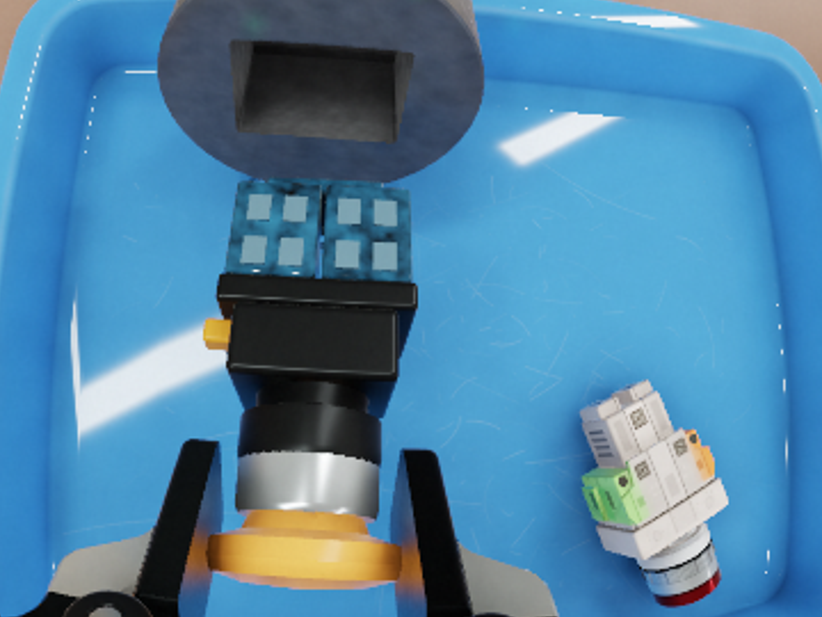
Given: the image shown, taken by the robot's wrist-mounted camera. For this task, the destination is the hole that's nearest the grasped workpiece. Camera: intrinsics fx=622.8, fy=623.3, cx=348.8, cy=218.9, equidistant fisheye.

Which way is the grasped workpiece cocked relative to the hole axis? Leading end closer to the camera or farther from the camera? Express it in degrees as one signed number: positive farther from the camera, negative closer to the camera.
-0.7
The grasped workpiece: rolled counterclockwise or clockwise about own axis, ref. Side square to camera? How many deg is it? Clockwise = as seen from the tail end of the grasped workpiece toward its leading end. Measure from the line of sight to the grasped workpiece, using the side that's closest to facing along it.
Counterclockwise, 1.7°
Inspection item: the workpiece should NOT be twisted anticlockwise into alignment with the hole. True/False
True
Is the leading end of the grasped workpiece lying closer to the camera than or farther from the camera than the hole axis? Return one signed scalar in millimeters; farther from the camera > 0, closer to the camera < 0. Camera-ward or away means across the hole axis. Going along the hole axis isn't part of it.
9.7
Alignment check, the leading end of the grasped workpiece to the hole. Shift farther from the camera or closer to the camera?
Closer
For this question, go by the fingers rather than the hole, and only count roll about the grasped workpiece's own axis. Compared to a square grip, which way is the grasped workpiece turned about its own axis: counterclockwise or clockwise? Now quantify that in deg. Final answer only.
Counterclockwise, 1.8°
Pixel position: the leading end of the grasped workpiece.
(324, 199)
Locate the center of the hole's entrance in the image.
(318, 94)
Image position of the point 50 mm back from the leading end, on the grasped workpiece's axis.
(311, 425)
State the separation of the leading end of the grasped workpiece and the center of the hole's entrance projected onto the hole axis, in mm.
22.6 mm
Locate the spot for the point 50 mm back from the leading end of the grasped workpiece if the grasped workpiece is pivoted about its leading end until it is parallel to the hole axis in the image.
(310, 424)
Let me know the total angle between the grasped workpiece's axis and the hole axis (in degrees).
0.7°
